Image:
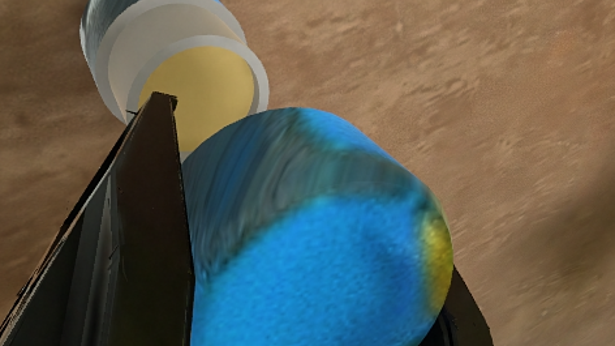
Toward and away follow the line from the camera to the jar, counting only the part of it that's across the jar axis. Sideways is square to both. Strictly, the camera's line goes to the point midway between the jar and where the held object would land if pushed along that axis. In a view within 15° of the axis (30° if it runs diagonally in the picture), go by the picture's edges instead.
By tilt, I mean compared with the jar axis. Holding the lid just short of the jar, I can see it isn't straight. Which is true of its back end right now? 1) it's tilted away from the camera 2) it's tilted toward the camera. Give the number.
2

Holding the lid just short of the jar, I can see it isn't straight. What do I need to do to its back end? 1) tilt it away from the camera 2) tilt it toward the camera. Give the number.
1

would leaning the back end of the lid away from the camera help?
yes
